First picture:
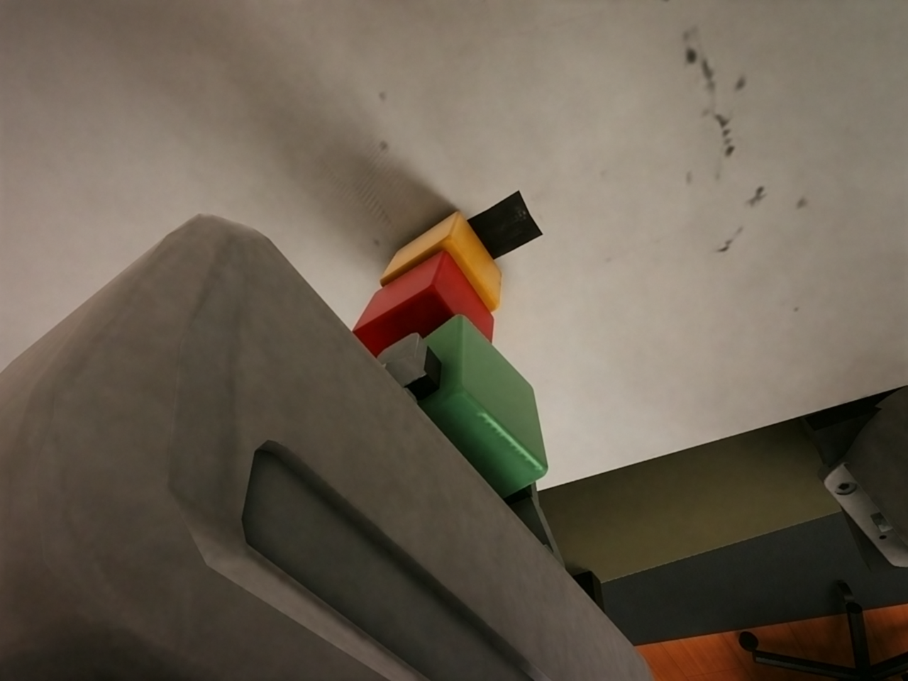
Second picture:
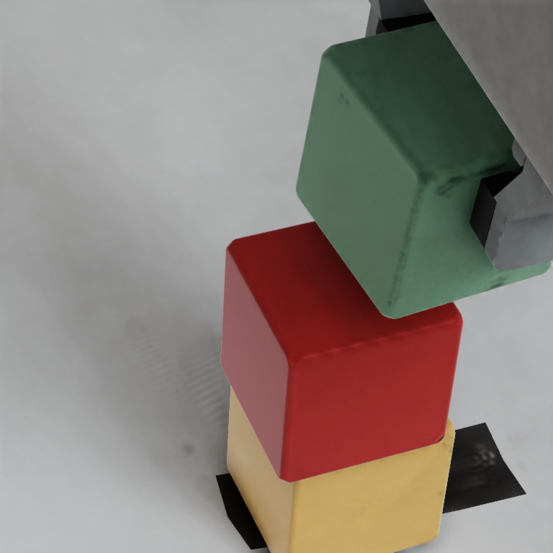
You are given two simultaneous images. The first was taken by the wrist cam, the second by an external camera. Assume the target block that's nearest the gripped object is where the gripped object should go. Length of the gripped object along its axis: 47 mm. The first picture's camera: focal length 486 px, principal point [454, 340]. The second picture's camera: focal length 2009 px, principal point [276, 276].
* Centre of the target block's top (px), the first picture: [419, 351]
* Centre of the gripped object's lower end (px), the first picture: [453, 381]
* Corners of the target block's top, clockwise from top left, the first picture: [347, 335], [431, 285], [491, 367], [408, 408]
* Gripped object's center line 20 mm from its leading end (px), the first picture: [452, 413]
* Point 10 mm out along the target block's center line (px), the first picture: [415, 363]
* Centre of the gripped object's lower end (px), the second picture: [420, 233]
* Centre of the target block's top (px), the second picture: [343, 277]
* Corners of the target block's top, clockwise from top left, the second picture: [223, 238], [390, 200], [467, 317], [291, 361]
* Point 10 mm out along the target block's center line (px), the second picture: [346, 248]
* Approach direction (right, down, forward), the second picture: [-0.05, 0.73, 0.68]
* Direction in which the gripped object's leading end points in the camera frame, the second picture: [-0.14, 0.69, 0.71]
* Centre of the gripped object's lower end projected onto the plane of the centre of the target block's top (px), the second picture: [412, 292]
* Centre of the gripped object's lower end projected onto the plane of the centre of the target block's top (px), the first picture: [459, 355]

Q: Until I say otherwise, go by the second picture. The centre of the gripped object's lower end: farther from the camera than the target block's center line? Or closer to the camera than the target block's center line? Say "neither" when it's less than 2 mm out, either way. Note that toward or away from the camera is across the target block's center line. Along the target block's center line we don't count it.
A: Closer

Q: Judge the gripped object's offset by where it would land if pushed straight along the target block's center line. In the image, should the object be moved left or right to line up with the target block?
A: Left

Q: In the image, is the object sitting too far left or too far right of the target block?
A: Right

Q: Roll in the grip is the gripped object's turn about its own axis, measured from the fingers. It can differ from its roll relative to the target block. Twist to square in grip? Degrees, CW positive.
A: +7°

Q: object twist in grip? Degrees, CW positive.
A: -7°

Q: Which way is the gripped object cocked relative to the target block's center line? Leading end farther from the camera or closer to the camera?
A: Farther

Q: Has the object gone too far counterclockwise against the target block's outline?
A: Yes

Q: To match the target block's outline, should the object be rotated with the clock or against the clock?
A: with

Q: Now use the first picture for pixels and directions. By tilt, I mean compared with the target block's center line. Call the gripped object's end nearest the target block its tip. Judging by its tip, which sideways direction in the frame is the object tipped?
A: Left

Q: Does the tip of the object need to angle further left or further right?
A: Further right
